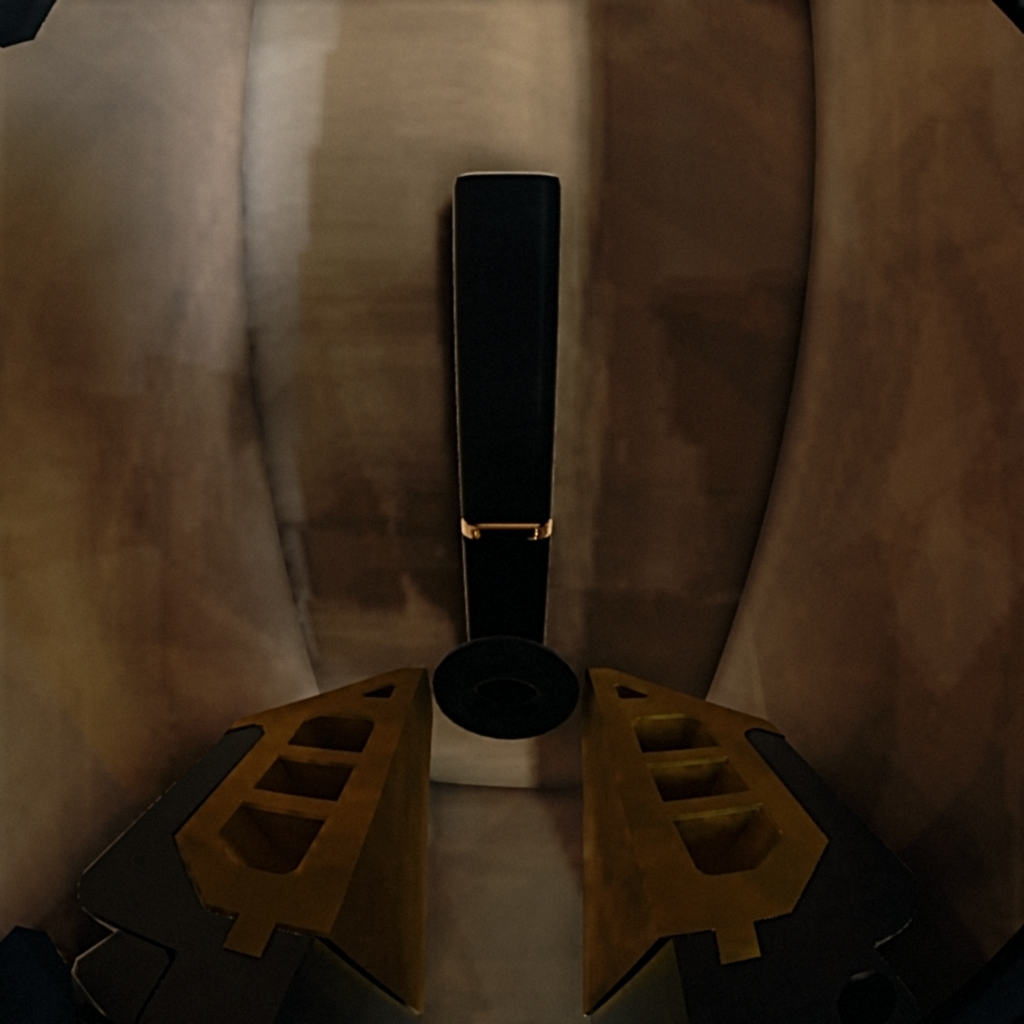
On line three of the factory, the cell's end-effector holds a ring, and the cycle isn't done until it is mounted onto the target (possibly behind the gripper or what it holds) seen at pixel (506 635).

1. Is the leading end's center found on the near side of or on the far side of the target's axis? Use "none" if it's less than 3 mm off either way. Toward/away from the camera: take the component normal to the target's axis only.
Far side
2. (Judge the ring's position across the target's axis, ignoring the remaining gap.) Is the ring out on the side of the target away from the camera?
Yes
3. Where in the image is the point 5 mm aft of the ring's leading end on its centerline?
(506, 700)
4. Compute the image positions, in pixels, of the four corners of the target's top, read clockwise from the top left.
(463, 526), (549, 527), (538, 715), (474, 714)
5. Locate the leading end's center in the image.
(506, 678)
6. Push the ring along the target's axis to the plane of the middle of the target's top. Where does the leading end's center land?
(507, 662)
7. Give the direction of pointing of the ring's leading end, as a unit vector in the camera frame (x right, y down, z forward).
[0.01, -0.55, 0.84]
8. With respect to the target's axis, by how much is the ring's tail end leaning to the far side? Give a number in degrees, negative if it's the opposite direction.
5
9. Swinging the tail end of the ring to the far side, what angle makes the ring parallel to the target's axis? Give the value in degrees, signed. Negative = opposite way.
-5
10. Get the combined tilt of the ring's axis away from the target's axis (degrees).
5°
